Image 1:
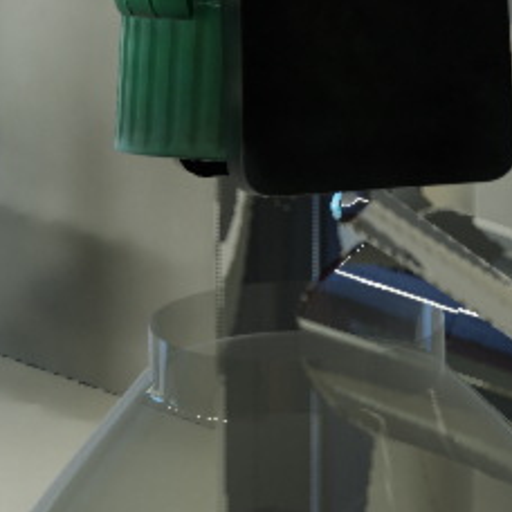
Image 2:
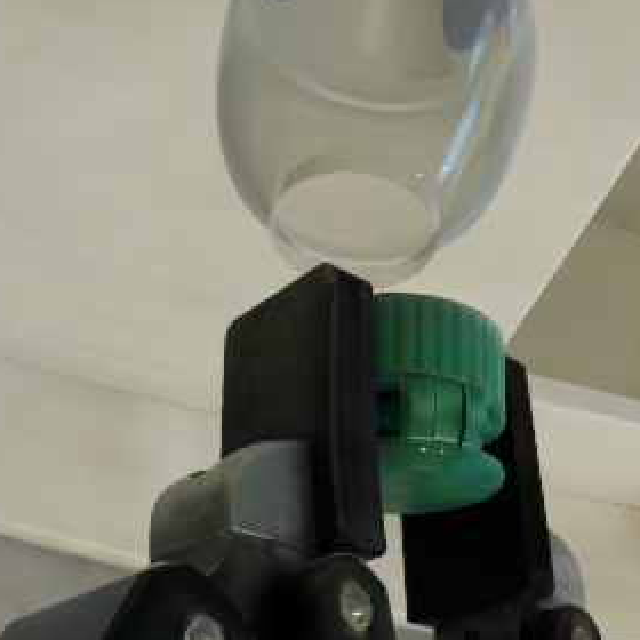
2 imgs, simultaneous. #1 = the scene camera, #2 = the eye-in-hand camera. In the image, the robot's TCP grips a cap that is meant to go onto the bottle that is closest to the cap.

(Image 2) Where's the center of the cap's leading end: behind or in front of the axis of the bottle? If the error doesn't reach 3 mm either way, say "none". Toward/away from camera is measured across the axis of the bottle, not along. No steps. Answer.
behind
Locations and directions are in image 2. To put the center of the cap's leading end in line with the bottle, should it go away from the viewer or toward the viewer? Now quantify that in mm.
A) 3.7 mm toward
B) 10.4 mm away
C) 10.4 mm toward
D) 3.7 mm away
C
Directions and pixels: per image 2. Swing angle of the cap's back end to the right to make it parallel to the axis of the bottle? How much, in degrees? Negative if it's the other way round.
-4.3
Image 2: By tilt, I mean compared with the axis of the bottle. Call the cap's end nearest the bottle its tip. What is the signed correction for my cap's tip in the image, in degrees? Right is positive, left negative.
4.3°
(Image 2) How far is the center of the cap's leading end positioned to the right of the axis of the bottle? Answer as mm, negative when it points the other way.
7.7
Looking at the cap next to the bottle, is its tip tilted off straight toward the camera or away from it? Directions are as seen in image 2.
Its tip is tilted off toward the camera.
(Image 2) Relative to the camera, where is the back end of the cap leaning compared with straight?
Away from the camera
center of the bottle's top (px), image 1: (297, 371)
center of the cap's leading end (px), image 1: (299, 157)
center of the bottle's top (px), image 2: (355, 213)
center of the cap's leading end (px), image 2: (396, 344)
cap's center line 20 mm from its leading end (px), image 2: (394, 481)
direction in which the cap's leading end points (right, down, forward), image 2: [0.02, -0.87, 0.50]
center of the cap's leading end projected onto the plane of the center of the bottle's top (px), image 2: (403, 268)
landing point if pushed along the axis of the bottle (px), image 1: (303, 327)
